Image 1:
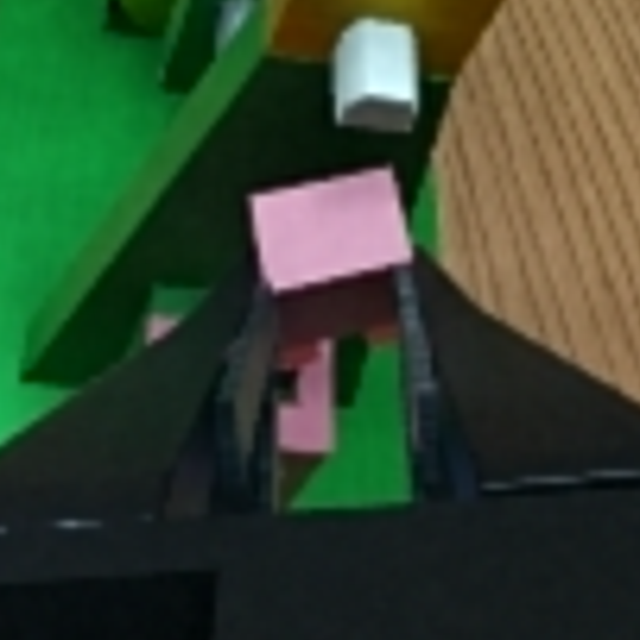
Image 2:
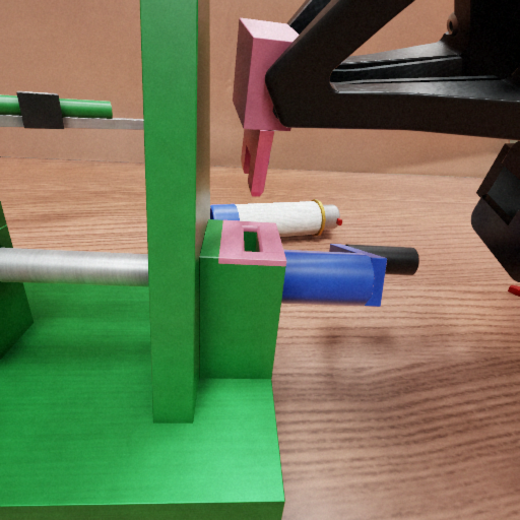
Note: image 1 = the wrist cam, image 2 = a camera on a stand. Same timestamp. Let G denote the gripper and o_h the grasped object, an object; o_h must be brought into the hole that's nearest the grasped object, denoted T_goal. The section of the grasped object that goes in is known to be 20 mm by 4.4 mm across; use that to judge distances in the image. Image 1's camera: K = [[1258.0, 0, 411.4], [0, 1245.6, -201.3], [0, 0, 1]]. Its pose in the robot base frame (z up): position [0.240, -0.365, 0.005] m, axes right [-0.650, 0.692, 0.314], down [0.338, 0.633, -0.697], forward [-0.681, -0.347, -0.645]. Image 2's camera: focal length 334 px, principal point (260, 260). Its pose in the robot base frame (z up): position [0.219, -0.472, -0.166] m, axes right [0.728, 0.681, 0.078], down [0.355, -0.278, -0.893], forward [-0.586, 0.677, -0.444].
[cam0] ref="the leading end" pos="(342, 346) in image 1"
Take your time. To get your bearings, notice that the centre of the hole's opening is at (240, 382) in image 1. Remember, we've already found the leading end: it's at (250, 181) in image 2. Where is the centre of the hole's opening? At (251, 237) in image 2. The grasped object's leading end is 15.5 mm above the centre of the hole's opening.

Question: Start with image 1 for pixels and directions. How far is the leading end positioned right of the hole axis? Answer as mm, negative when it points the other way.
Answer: 13
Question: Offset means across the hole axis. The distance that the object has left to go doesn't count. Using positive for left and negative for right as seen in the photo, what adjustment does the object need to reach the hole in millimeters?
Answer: +13 mm
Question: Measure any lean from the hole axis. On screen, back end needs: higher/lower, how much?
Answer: Higher, 4°
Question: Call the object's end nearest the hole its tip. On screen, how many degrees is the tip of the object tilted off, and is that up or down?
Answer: 4°, up
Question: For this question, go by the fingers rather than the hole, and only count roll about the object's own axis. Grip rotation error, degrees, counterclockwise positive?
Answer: +9°
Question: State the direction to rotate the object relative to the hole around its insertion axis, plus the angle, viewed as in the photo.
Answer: clockwise, 11°
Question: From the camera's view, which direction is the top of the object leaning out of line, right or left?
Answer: Left
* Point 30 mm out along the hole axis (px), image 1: (285, 306)
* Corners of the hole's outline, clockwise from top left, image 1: (180, 361), (301, 370), (301, 404), (177, 395)
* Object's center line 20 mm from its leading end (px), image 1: (337, 298)
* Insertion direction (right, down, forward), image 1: [-0.31, 0.70, 0.65]
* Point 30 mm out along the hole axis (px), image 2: (258, 144)
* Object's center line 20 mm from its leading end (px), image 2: (258, 125)
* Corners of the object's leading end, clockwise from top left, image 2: (240, 167), (250, 167), (261, 198), (250, 198)
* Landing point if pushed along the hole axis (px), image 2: (247, 223)
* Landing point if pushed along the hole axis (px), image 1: (317, 383)
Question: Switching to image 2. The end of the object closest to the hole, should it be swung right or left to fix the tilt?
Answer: It should be swung right.
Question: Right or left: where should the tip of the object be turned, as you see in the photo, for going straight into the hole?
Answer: right
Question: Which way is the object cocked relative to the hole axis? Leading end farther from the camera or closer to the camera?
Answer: Farther
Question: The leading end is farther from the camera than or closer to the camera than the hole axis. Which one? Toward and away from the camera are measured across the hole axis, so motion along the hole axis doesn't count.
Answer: Farther
